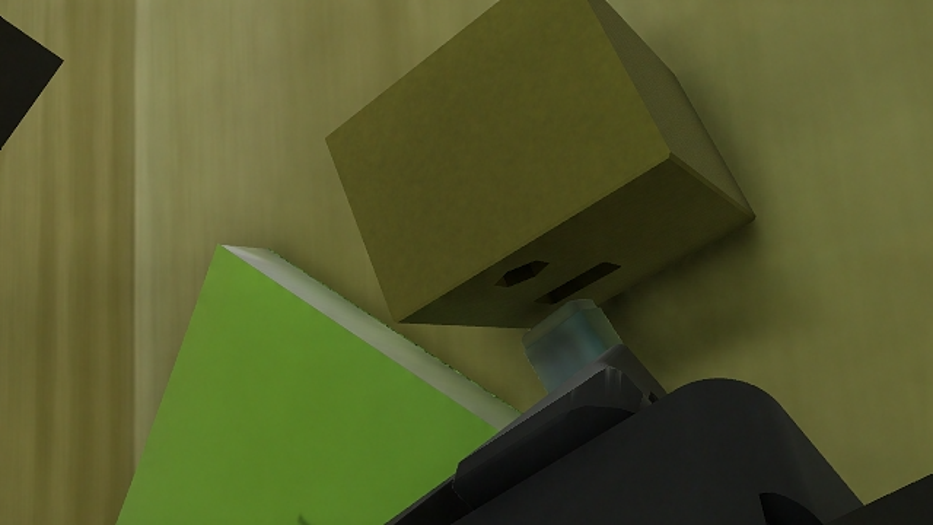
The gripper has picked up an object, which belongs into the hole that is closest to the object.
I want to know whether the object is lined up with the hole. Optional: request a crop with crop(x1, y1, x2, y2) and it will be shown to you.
crop(430, 180, 660, 410)
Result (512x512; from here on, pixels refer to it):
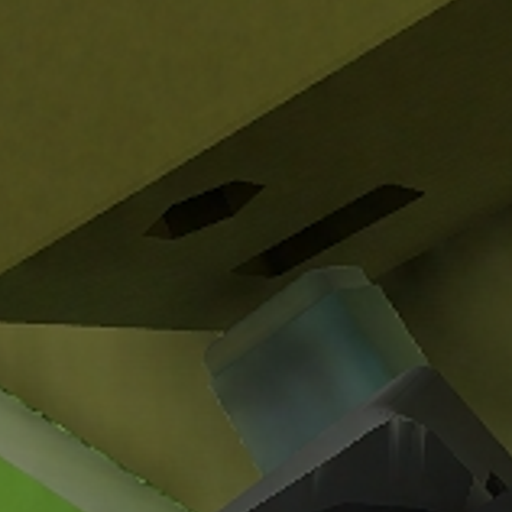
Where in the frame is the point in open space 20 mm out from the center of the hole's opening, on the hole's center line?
(423, 438)
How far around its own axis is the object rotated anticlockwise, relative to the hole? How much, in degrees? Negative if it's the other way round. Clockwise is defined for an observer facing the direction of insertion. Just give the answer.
6
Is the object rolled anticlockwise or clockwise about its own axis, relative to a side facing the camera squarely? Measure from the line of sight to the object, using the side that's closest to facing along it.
Anticlockwise
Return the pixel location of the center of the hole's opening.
(327, 232)
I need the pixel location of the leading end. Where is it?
(276, 306)
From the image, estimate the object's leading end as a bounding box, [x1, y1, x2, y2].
[193, 259, 359, 354]
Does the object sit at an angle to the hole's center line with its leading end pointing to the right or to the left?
Left
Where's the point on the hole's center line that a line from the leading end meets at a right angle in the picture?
(343, 266)
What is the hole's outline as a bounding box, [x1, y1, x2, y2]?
[225, 182, 427, 278]
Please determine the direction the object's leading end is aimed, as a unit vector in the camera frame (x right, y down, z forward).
[-0.48, -0.82, 0.32]
